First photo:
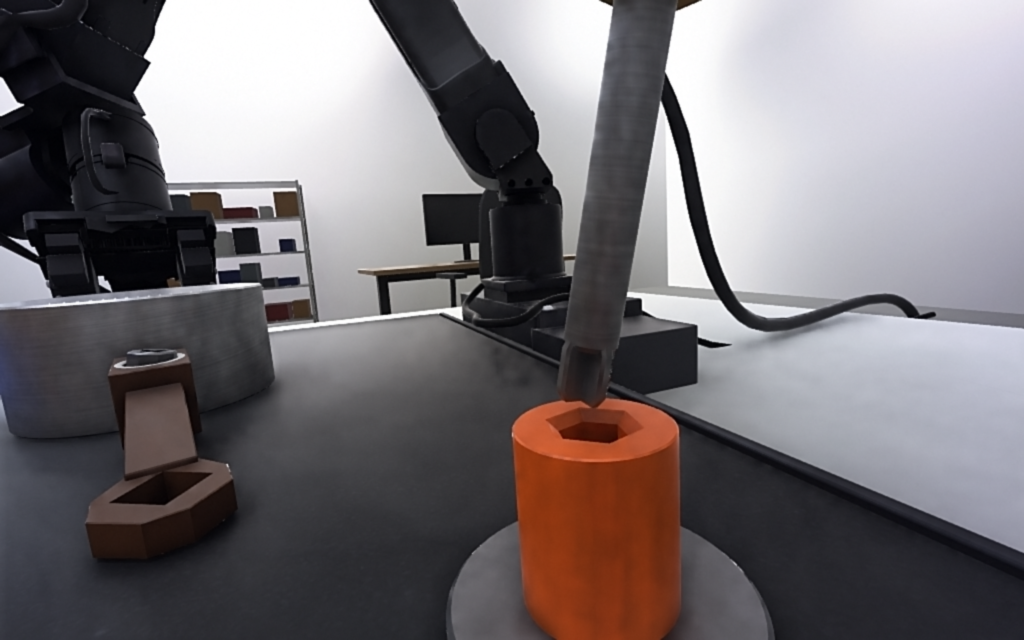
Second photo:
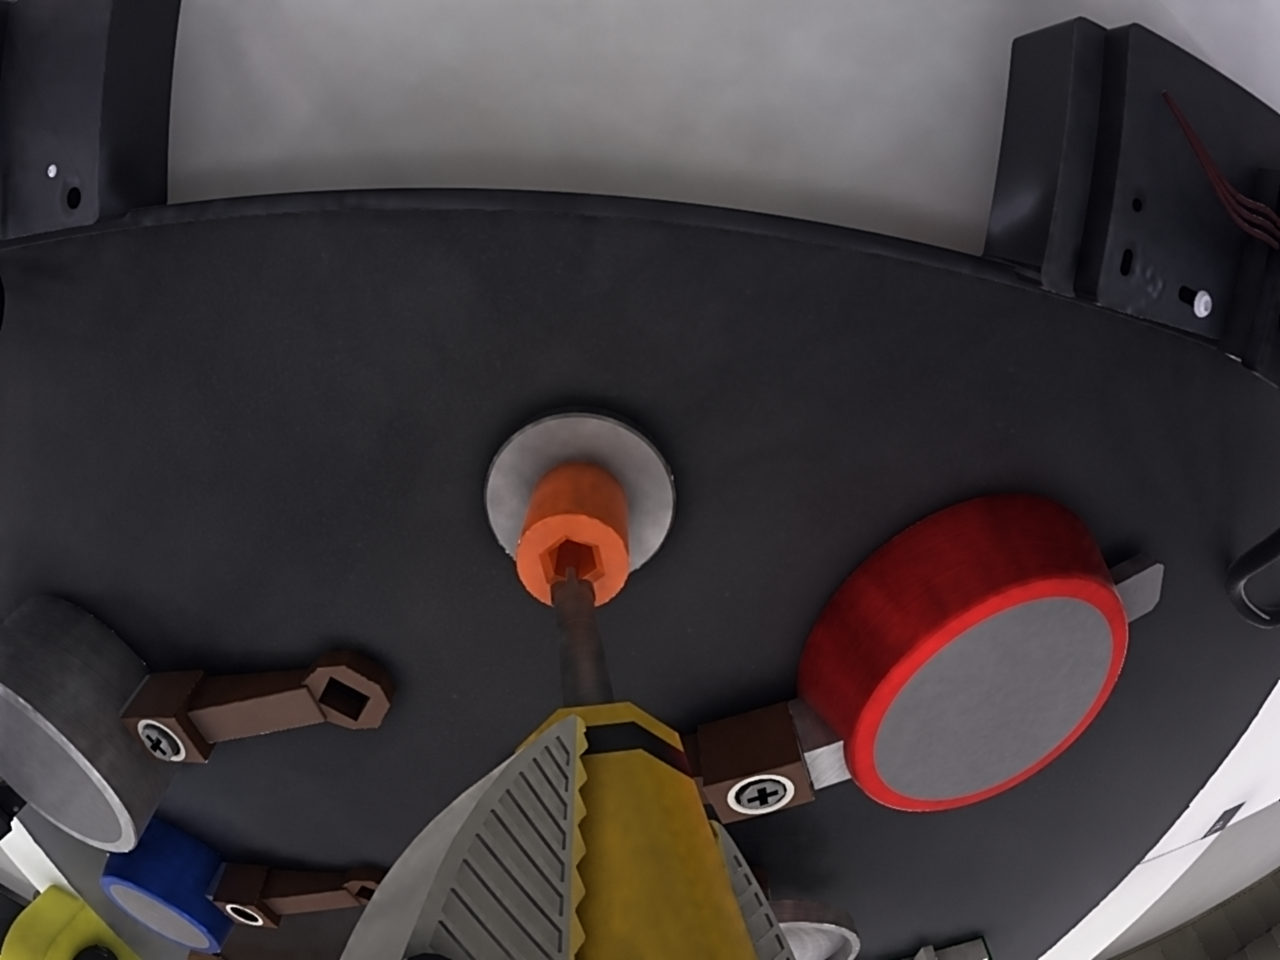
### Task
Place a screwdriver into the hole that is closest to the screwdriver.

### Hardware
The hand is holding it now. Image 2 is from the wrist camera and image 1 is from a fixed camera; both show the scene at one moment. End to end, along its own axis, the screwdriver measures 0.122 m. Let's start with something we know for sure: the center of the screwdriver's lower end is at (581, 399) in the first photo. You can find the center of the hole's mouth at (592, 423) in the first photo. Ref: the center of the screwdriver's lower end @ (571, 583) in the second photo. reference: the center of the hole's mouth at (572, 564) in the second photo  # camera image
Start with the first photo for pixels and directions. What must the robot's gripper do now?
Tilt the screwdriver's rear end 11° to the left, pivoting on its leading end. Move the screwdriver 1.8 mm to the right and 1.2 mm further from the camera. Then push it straight in.
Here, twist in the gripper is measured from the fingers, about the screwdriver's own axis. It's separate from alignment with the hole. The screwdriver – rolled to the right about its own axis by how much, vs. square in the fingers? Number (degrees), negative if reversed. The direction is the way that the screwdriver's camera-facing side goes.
+1
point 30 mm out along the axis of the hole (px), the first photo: (585, 248)
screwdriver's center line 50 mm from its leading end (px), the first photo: (632, 82)
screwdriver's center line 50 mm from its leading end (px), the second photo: (589, 707)
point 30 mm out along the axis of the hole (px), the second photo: (563, 642)
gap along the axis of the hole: 4.8 mm
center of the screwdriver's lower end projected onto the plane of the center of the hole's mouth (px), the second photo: (572, 572)
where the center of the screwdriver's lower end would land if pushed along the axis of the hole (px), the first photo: (582, 426)
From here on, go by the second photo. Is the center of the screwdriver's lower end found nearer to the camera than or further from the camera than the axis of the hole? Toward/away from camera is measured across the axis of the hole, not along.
further
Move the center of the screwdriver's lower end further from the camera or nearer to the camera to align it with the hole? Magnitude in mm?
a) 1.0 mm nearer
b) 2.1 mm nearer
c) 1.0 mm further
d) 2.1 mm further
b
